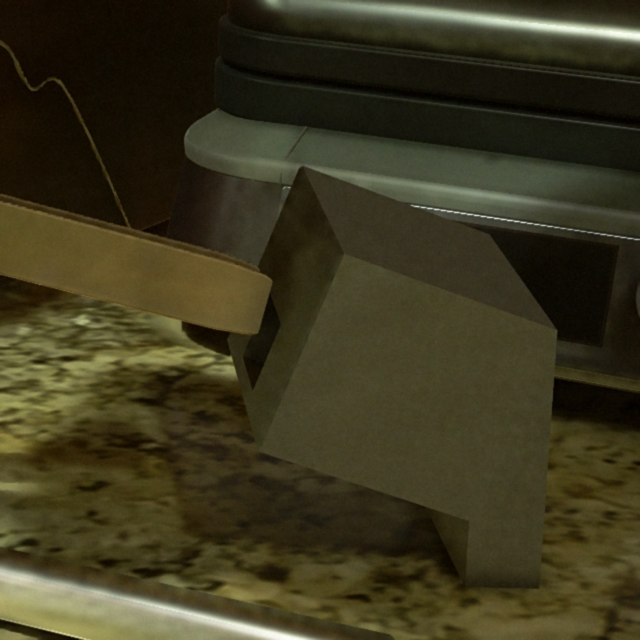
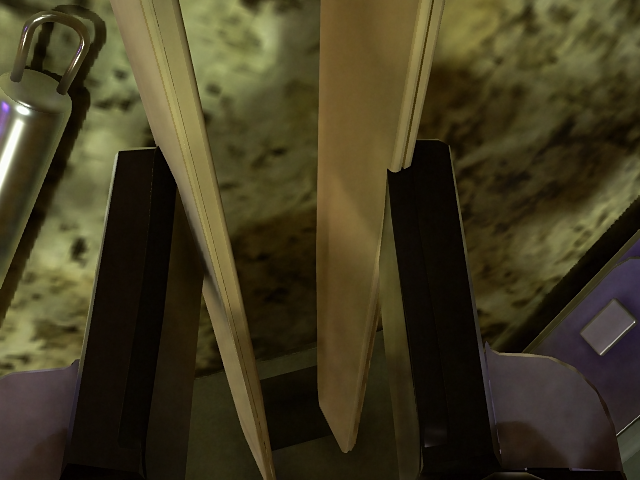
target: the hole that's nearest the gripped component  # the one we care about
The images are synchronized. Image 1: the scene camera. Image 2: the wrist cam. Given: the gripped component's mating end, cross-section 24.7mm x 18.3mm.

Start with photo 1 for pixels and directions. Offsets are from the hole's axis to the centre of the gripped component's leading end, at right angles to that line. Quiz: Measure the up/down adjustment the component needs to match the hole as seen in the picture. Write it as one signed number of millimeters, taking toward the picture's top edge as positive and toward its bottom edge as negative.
-10.0 mm
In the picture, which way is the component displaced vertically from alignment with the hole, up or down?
Up
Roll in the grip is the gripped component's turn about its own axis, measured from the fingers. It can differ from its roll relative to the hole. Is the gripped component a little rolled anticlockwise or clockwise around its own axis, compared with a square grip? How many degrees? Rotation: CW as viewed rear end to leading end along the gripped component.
Anticlockwise, 25°
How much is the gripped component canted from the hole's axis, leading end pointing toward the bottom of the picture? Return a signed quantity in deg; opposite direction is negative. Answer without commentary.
-4
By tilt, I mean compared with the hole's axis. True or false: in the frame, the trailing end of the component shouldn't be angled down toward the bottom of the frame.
True
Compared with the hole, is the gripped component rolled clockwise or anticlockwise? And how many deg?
Anticlockwise, 11°
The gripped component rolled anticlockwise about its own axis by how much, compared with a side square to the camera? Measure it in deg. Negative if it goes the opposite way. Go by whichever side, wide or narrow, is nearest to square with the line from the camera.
-6
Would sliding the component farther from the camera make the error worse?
No
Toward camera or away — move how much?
4.7 mm away from the camera.
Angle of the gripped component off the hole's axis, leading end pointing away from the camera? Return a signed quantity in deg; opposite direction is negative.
-2
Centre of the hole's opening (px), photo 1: [261, 340]
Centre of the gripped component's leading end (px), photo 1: [258, 300]
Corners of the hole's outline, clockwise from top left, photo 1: [269, 292], [281, 324], [252, 391], [242, 356]
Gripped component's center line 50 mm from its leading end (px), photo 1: [79, 253]
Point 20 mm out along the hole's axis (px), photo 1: [193, 317]
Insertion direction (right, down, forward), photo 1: [0.91, 0.32, 0.25]
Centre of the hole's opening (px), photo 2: [294, 407]
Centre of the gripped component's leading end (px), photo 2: [298, 444]
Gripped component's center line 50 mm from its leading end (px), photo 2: [294, 387]
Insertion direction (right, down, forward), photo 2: [-0.02, 0.40, 0.92]
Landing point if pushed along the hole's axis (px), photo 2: [298, 447]
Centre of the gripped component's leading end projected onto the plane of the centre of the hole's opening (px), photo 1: [277, 307]
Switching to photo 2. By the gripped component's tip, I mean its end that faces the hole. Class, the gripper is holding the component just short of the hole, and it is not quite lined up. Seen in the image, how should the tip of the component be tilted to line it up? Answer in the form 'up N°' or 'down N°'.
up 5°
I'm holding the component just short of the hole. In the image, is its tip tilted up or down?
Down
